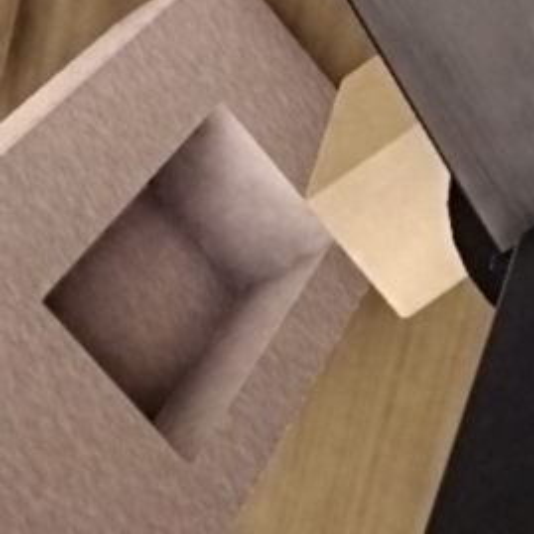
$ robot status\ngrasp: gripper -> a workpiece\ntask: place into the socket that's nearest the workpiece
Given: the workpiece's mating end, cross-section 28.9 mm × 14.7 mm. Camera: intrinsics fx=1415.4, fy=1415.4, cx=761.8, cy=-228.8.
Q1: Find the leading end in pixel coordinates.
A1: (369, 190)
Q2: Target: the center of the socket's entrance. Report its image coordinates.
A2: (207, 264)
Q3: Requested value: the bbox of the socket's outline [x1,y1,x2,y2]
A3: [40, 100, 335, 467]
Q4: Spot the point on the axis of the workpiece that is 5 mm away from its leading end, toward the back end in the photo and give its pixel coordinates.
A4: (411, 161)
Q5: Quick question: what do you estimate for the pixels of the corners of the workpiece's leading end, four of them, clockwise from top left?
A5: (341, 78), (423, 179), (402, 324), (301, 205)
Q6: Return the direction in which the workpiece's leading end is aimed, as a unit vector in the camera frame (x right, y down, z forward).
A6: [-0.82, 0.57, -0.04]
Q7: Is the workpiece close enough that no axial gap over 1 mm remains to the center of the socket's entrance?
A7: no
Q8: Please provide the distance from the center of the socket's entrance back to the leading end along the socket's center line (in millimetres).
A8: 18.3 mm
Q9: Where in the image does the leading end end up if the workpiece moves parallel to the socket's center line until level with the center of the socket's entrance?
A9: (232, 273)
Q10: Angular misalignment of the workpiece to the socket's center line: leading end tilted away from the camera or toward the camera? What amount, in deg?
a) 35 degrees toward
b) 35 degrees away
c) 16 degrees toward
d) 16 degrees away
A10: c
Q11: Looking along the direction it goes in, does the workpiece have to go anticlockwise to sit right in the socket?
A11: No
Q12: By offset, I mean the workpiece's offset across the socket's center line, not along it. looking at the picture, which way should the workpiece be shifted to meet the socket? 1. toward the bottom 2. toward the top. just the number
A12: 2
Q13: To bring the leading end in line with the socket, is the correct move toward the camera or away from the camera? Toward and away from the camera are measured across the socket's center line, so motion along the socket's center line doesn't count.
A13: toward
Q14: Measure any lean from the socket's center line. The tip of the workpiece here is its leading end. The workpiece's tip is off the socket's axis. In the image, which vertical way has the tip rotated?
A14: Down
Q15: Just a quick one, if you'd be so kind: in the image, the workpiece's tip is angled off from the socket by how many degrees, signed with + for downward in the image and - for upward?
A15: +4°
